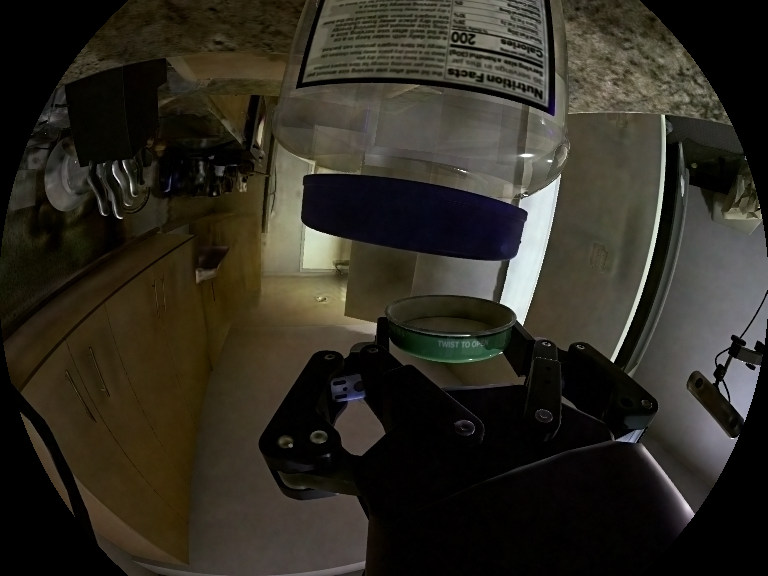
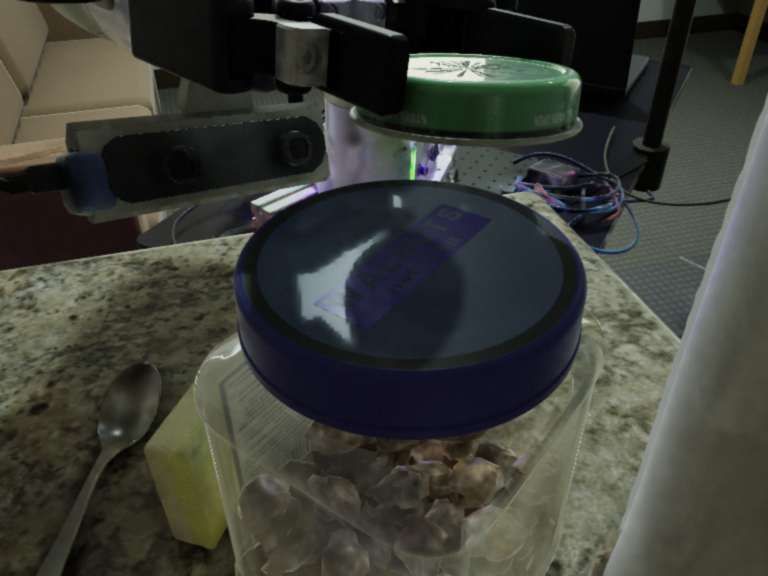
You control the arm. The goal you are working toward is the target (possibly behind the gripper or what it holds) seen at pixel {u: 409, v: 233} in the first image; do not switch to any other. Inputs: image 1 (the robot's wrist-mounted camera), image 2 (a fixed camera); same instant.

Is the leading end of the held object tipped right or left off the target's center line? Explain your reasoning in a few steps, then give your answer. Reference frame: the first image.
Leading end at (450, 309)
10 mm back along its center line: (449, 325)
If it were straight, that would be at (446, 324)
The difference has a component of 2.9 px right
At about 1.71 px/mm, that's 2.9 / 1.71 = 1.7 mm
Its rear end leans asin(1.7 / 10) = 10° that way, so its leading end points left
So: Left
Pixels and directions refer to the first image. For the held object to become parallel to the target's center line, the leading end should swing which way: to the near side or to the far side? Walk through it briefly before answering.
Leading end at (450, 309)
10 mm back along its center line: (449, 325)
If it were straight, that would be at (446, 324)
The difference has a component of 0.7 px to the near side
At about 0.73 px/mm, that's 0.7 / 0.73 = 1.0 mm
Its rear end leans asin(1.0 / 10) = 6° that way, so its leading end points to the far side
So: Near side
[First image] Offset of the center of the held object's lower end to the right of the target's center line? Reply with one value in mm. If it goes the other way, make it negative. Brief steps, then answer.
Leading end at (450, 309), target at (409, 233)
Gap along the axis ≈ 37.1 mm
Pushed straight on, it lands at (465, 244)
Its miss has a component of 57.2 px right
Scale that way ≈ 1.88 px/mm
Offset = 57.2 / 1.88 = 30.4 mm
So: +30.4
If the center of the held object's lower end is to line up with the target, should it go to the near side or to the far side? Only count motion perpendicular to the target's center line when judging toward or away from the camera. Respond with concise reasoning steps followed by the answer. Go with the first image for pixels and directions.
The first image: leading end at (450, 309), target at (409, 233)
The second image: leading end at (464, 119), target at (409, 257)
Let g be the gap along the axis, d the offset away from the first image's camera, and s the offset to the right in the first image
s ≈ 30.4 mm
In the first image it looks 37.4 mm out along the axis: 0.99 g - 0.11 d + 0.01 s = 37.4
In the second image it looks 17.0 mm across the axis (right is positive): 0.8 d + 0.6 s = 17.0
Solving: g = 37.3 mm, d = -1.5 mm
So: Far side
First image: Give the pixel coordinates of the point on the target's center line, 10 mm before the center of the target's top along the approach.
(406, 251)
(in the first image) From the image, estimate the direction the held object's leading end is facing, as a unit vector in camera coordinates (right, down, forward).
[-0.01, -0.98, -0.20]
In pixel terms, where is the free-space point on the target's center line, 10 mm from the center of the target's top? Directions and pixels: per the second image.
(409, 230)
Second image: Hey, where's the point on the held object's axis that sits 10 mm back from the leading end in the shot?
(466, 87)
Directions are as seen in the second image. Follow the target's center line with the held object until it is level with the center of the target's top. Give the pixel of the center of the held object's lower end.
(457, 218)
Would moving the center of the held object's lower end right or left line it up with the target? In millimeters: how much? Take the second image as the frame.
15.9 mm left
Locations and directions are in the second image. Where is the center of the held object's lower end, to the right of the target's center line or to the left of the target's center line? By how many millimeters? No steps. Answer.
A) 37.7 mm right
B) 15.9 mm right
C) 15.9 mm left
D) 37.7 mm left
B
